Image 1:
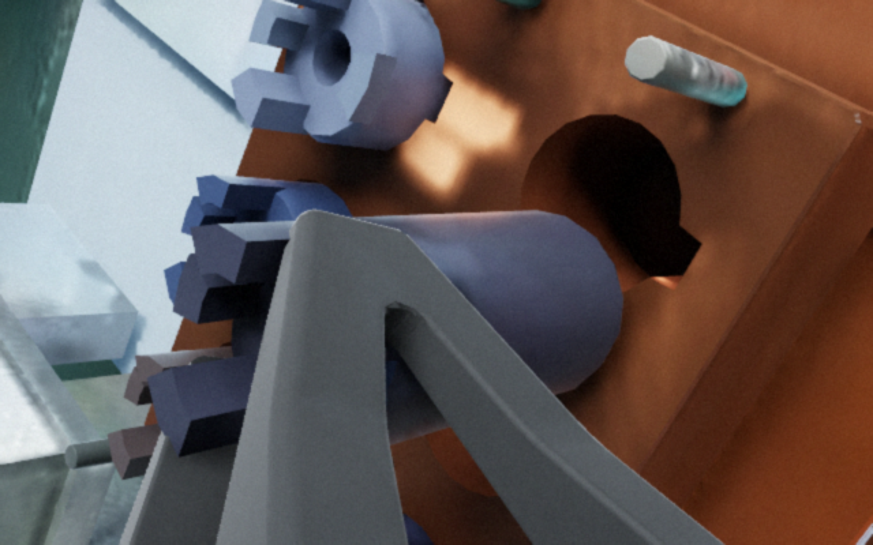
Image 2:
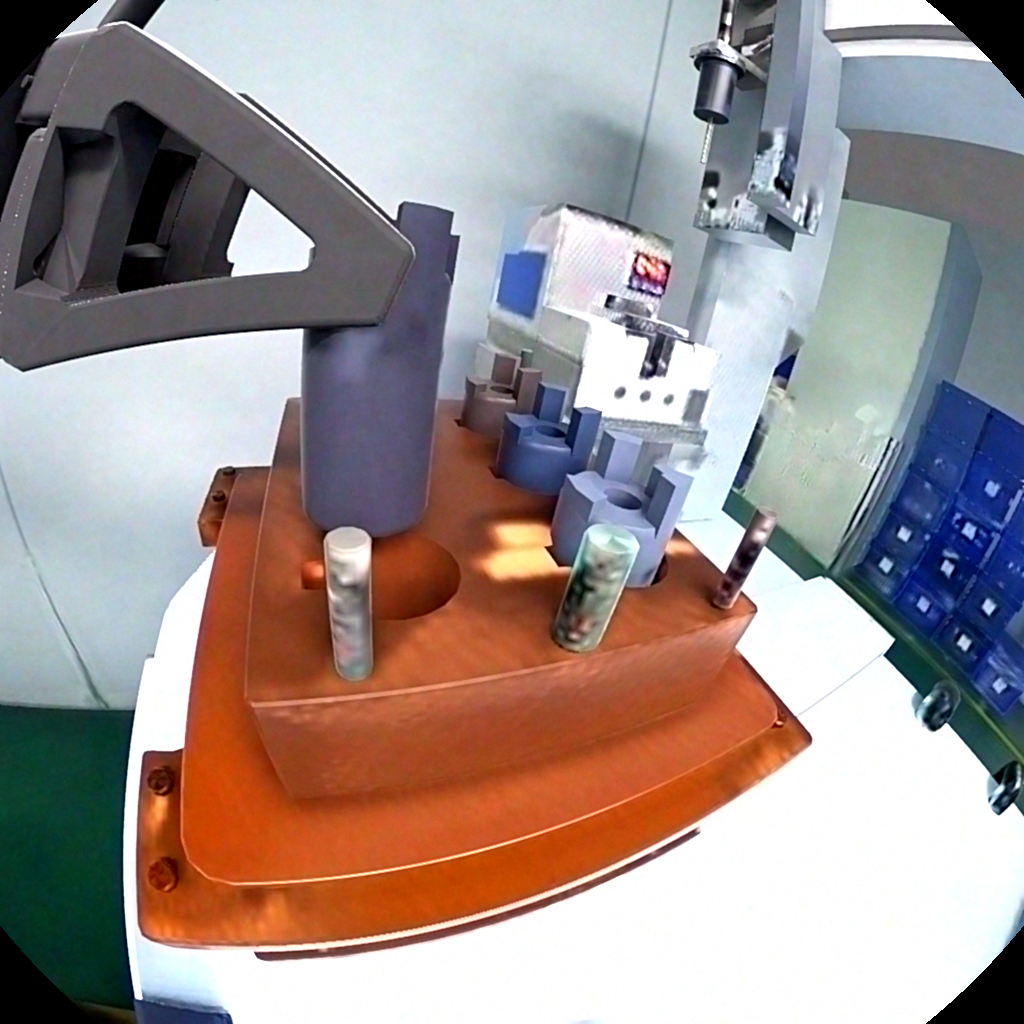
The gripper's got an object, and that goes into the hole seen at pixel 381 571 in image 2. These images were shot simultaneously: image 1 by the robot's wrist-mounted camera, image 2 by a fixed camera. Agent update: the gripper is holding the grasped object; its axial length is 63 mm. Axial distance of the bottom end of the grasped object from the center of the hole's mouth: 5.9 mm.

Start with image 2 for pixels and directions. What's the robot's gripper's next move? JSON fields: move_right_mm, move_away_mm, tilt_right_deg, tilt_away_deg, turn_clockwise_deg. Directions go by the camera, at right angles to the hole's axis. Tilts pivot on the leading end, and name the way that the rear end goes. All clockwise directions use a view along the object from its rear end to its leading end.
{"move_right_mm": 3.7, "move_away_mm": -16.1, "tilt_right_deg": 0, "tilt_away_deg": -4, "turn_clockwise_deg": 0}
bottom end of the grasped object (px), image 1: (547,302)
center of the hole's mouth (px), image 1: (606,210)
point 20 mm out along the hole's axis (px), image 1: (536,205)
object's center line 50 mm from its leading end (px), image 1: (303,344)
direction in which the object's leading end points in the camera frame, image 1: [0.67, -0.07, 0.74]
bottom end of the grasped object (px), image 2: (364,505)
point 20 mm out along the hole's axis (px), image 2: (383,485)
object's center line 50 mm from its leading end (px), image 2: (380,274)
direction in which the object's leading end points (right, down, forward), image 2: [-0.16, 0.88, 0.44]
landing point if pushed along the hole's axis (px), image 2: (364,527)
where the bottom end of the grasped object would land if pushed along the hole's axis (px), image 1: (566,301)
